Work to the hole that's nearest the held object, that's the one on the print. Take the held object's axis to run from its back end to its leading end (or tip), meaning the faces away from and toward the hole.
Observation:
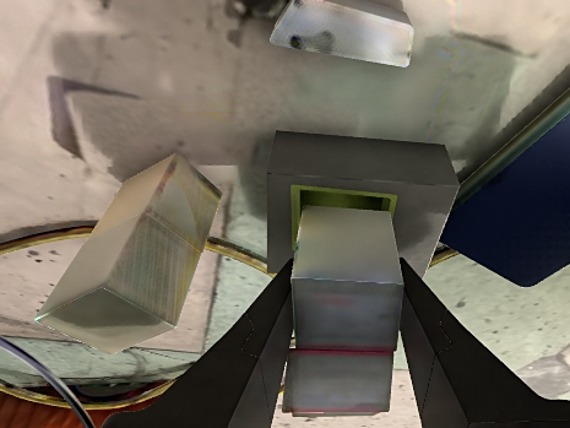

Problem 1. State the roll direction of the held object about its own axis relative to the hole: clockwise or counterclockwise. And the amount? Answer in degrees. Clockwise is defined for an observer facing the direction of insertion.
3° counterclockwise
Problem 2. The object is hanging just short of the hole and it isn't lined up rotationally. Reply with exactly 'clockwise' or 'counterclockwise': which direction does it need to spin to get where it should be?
clockwise
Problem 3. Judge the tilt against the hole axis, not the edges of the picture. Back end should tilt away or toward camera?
away
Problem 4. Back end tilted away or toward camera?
toward
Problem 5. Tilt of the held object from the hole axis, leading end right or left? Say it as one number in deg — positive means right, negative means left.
1
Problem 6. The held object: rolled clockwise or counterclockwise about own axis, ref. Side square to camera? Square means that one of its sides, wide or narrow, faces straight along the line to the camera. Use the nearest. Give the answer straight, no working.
Clockwise
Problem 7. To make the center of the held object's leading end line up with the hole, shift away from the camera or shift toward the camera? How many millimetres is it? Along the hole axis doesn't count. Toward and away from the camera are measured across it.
1.9 mm away
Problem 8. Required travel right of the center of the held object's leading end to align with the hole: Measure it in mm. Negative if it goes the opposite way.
-1.9
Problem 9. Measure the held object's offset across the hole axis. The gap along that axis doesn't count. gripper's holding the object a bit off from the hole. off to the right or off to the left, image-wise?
to the right
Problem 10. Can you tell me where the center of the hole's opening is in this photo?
(341, 222)
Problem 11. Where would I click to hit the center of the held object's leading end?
(346, 238)
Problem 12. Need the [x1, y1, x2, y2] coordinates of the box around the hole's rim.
[293, 189, 394, 251]
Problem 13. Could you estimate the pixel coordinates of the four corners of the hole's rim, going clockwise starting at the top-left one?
(297, 189), (394, 195), (379, 251), (293, 247)
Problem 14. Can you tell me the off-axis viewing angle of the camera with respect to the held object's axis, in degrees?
38
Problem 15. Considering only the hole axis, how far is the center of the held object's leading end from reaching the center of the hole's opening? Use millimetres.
11.4 mm
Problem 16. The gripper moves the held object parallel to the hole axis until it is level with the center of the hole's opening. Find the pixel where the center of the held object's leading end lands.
(345, 219)
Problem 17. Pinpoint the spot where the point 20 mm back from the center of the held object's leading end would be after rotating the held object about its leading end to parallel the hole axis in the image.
(347, 278)
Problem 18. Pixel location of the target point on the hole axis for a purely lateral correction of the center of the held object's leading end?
(342, 241)
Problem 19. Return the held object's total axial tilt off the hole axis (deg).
12
